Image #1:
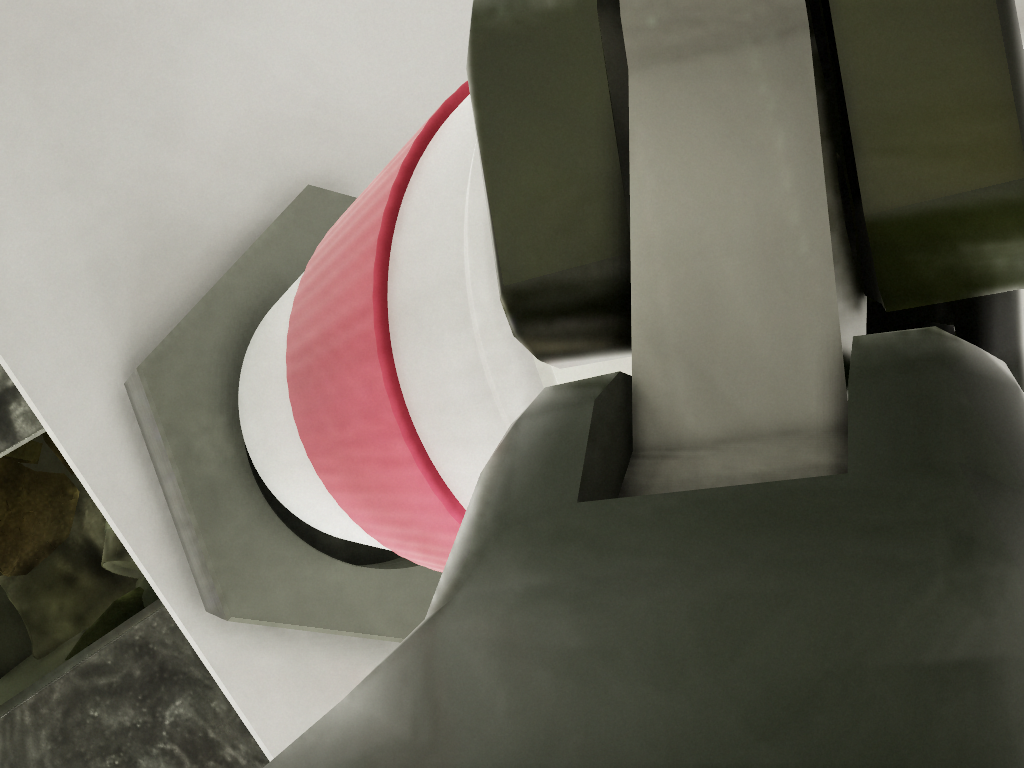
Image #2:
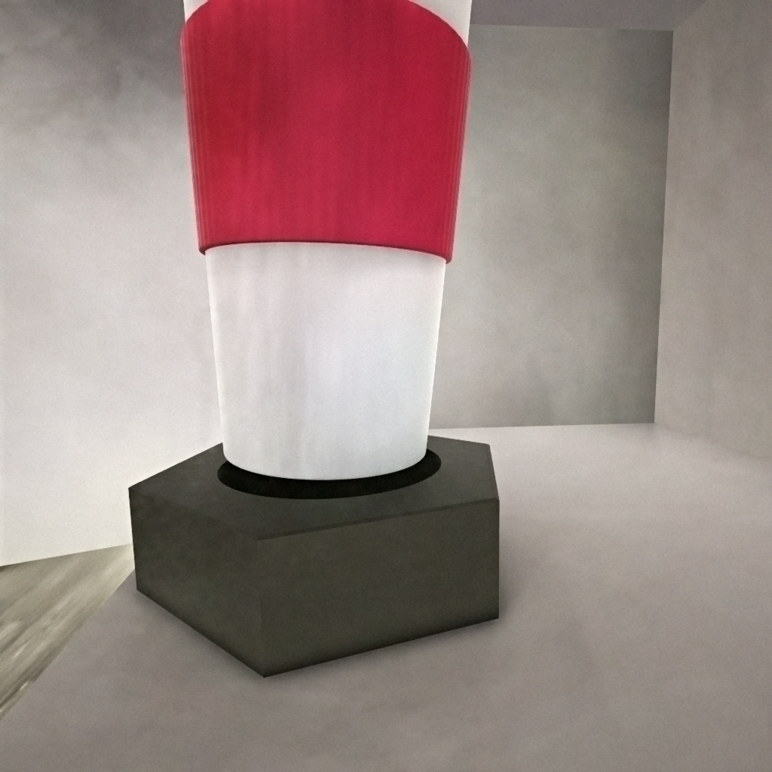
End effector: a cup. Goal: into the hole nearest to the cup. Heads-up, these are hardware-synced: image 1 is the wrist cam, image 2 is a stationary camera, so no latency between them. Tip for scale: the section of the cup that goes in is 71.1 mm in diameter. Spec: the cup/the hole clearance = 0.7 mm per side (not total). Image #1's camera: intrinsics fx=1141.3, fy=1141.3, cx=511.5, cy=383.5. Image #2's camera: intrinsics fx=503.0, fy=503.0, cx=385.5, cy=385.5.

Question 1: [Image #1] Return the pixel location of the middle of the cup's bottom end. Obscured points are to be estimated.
(377, 402)

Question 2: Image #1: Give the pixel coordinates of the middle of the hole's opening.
(392, 419)

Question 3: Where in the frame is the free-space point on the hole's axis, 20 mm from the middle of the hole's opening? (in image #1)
(418, 412)

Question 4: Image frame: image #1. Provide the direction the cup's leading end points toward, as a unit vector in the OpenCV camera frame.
[-0.44, 0.12, 0.89]

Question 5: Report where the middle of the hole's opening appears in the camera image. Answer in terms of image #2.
(331, 461)

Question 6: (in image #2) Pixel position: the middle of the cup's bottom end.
(327, 449)

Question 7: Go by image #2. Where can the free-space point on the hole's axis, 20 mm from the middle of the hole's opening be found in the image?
(329, 402)

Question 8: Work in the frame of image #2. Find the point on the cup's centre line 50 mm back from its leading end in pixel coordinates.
(328, 301)

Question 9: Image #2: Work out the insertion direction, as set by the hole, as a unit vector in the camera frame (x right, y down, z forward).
[0.02, 0.99, 0.12]

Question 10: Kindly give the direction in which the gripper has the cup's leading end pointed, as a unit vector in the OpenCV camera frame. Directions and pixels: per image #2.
[-0.02, 0.99, 0.13]

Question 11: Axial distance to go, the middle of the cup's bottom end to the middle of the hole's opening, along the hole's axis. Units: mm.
2.9 mm

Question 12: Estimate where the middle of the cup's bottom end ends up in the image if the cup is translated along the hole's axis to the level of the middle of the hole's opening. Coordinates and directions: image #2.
(327, 457)

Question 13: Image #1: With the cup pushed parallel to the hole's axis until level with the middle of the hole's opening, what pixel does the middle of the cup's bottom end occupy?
(374, 403)

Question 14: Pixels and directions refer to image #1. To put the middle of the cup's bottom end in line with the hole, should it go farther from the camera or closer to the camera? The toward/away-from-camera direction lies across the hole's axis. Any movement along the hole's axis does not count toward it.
Farther

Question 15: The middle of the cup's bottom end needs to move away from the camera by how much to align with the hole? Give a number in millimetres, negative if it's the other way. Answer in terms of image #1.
3.2

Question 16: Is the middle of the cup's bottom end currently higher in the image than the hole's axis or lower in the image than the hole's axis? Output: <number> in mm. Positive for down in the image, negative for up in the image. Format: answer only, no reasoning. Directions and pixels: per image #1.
-5.0

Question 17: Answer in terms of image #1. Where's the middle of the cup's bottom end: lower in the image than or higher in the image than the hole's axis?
Higher

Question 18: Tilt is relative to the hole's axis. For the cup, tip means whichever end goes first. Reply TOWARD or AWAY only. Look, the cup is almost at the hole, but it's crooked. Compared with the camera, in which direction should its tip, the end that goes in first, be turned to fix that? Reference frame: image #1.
AWAY

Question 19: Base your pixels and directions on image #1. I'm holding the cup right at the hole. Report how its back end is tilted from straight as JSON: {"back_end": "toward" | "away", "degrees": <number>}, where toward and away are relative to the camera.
{"back_end": "away", "degrees": 3}

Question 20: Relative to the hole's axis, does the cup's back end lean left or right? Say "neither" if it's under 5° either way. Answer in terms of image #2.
neither

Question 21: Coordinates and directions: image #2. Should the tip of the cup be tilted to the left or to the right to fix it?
The tip should be tilted to the right.
